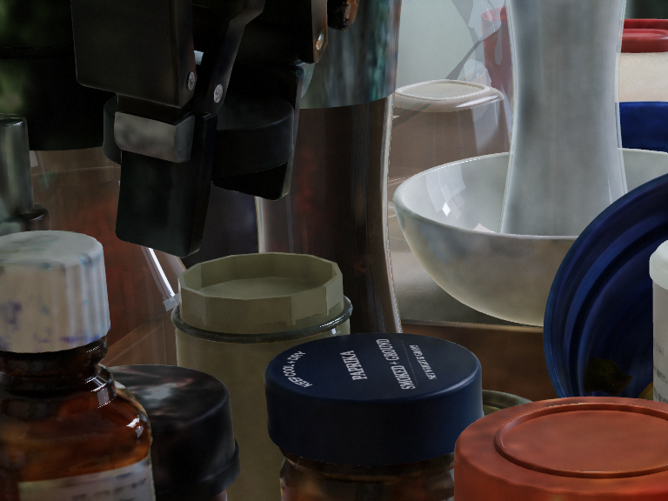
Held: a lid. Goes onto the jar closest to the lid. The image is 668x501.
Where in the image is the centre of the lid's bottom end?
(198, 150)

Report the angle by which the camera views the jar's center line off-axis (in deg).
74

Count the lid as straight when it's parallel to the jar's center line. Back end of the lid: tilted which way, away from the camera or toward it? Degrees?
Toward the camera, 2°

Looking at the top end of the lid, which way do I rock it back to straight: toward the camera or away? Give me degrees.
Away from the camera, 2°

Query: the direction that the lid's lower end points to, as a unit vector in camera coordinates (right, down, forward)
[-0.03, 0.95, 0.31]

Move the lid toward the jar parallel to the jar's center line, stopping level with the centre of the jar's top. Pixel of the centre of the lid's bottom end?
(205, 275)

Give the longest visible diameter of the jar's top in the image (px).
164

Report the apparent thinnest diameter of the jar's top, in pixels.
46

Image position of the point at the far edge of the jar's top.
(257, 252)

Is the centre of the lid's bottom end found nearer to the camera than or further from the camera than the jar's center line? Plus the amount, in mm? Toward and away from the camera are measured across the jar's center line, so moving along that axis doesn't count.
2 mm further

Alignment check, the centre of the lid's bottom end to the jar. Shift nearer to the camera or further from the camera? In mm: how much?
2 mm nearer

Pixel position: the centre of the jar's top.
(260, 274)
